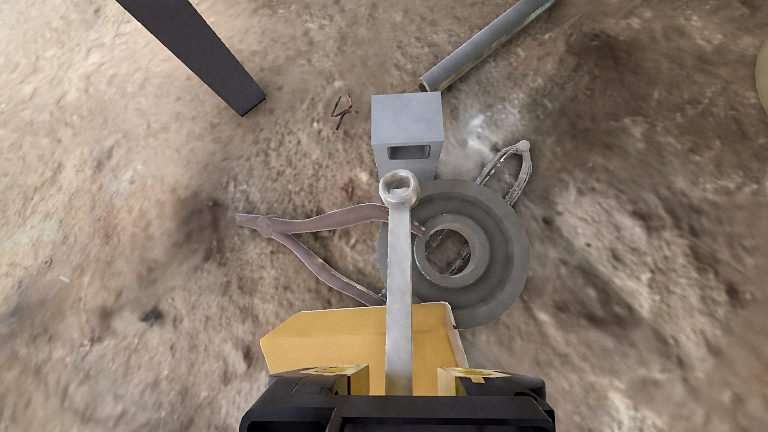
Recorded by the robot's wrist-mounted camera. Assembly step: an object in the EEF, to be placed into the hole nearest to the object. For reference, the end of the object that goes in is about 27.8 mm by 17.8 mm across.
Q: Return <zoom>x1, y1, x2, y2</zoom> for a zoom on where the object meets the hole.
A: <zoom>310, 120, 540, 350</zoom>
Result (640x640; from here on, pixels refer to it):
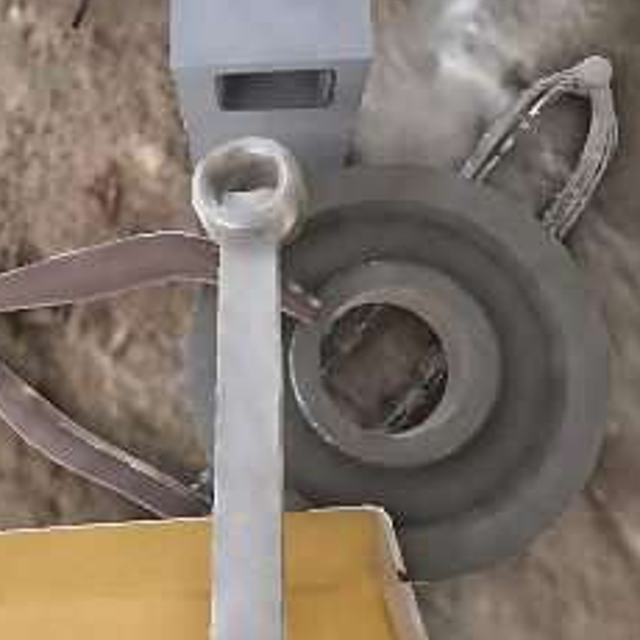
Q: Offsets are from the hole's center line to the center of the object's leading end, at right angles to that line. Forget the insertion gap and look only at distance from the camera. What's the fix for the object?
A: Move it away from the camera.
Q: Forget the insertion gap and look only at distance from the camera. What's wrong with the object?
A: Too close to the camera.
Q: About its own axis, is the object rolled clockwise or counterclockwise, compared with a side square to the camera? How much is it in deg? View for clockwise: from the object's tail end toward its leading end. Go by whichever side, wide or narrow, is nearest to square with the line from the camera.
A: Counterclockwise, 10 deg
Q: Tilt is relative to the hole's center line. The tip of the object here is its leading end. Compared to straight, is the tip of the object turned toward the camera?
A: No
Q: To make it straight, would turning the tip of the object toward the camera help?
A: Yes
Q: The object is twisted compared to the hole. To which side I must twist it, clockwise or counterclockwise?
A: Clockwise
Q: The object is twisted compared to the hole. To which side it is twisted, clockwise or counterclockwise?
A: Counterclockwise
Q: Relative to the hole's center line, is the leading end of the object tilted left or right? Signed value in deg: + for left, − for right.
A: 0
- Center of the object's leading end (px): (249, 153)
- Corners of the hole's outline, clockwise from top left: (218, 75), (332, 70), (326, 106), (222, 110)
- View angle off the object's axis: 53 deg
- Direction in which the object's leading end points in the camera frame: [0.01, -0.88, 0.47]
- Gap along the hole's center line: 20.3 mm
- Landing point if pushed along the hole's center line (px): (247, 84)
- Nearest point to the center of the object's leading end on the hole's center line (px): (277, 159)
